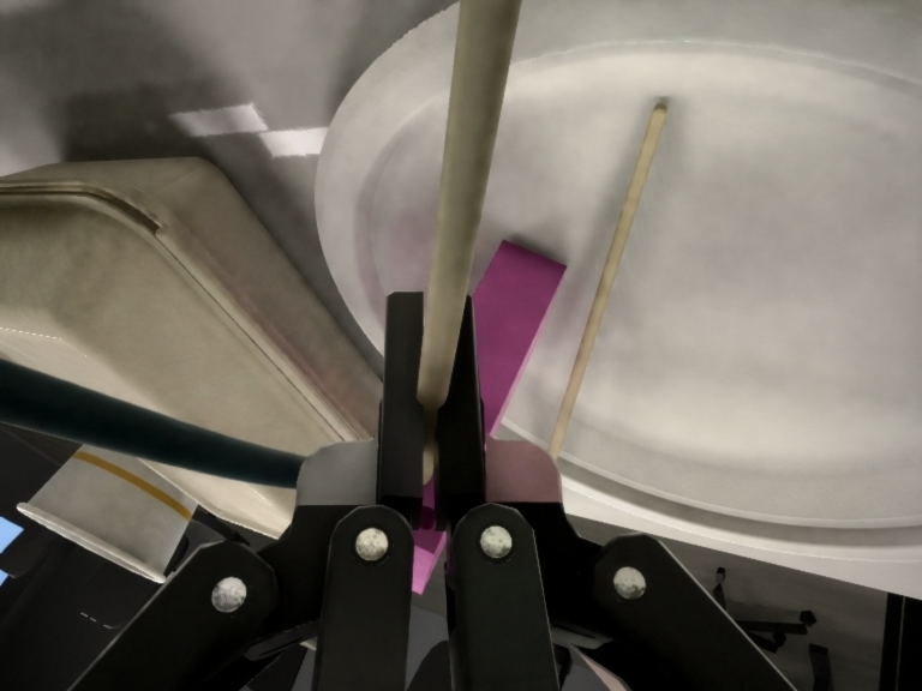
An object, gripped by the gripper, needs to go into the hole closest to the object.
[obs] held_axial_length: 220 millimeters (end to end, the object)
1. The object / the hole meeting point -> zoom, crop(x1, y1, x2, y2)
crop(360, 430, 490, 560)
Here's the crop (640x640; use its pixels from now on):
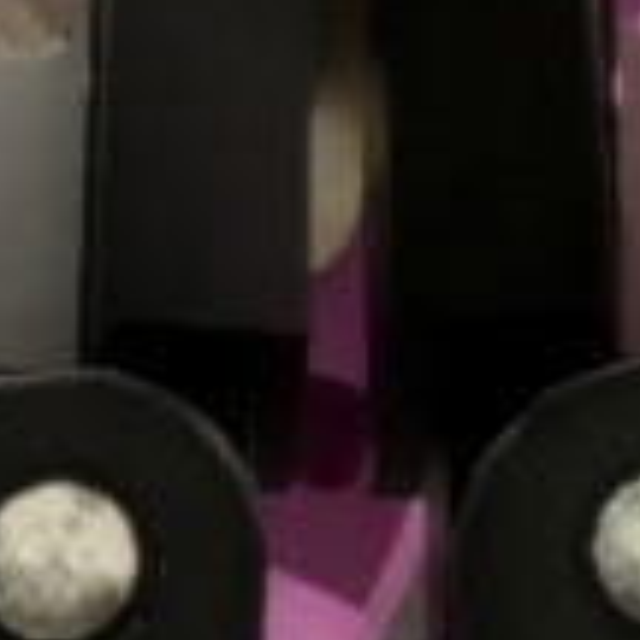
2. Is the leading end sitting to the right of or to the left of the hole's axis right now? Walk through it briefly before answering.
Leading end at (297, 216), hole at (320, 431)
Gap along the axis ≈ 22.8 mm
Pushed straight in, it lands at (272, 369)
Its miss has a component of 59.0 px left
Scale that way ≈ 20.8 px/mm
Offset = 59.0 / 20.8 = 2.8 mm
Answer: left
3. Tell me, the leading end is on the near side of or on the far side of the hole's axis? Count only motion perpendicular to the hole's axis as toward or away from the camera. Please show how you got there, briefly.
Leading end at (297, 216), hole at (320, 431)
Gap along the axis ≈ 22.8 mm
Pushed straight in, it lands at (272, 369)
Its miss has a component of 52.4 px to the far side
Scale that way ≈ 20.41 px/mm
Offset = 52.4 / 20.41 = 2.6 mm
Answer: far side
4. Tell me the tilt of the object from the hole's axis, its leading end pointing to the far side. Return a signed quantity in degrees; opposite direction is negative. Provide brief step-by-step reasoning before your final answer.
If it were straight, the object would be seen about 19° from end-on
It's seen about 18° from end-on
Its tail end leans 19 - 18 = 1° to the near side, so its leading end points to the far side
Answer: 1
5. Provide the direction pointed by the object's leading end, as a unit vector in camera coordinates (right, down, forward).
[-0.10, 0.47, 0.88]
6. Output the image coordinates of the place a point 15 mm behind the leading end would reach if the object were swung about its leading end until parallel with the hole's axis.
(318, 91)
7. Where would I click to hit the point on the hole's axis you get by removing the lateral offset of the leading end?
(352, 286)
